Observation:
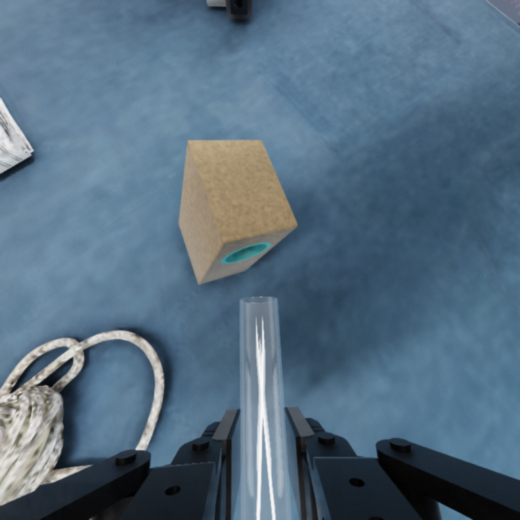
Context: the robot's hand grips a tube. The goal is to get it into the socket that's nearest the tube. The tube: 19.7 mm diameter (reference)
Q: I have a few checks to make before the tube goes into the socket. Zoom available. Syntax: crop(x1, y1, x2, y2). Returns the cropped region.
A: crop(130, 200, 410, 480)
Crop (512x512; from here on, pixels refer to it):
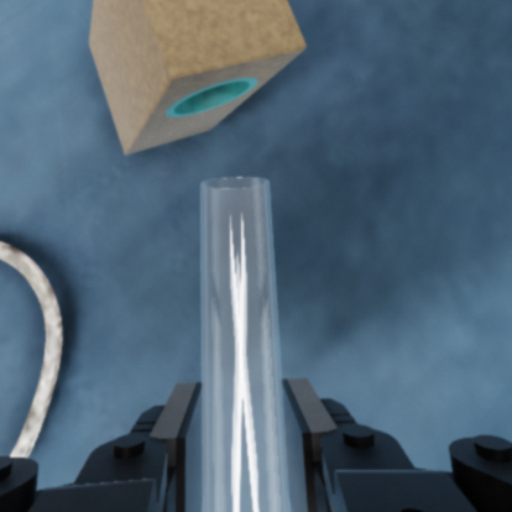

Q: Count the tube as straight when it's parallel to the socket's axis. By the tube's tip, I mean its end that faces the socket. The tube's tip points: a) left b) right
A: b

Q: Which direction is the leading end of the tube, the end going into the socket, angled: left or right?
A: right

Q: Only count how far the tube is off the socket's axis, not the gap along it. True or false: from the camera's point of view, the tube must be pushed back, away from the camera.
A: False

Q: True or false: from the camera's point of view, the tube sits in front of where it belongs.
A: False

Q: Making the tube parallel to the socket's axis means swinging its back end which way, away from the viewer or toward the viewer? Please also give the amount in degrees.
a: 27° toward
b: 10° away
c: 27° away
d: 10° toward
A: b

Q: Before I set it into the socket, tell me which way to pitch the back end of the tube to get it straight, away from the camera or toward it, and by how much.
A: Away from the camera by 10°

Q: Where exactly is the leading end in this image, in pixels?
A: (234, 182)

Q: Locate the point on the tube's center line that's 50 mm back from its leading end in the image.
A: (242, 387)

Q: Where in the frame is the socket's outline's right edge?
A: (249, 84)

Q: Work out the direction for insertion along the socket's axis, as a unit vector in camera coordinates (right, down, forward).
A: [-0.35, -0.92, 0.17]

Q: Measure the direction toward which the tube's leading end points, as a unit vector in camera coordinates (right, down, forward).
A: [-0.04, -0.94, 0.34]

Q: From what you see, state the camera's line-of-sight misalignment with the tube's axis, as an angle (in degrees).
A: 80°

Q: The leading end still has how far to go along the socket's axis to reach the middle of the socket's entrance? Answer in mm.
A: 22.4 mm

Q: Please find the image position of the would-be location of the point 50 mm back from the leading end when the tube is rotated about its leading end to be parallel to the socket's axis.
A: (301, 362)

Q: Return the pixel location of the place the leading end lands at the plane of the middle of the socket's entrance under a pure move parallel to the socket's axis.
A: (208, 110)

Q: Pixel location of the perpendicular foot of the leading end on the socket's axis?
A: (242, 179)
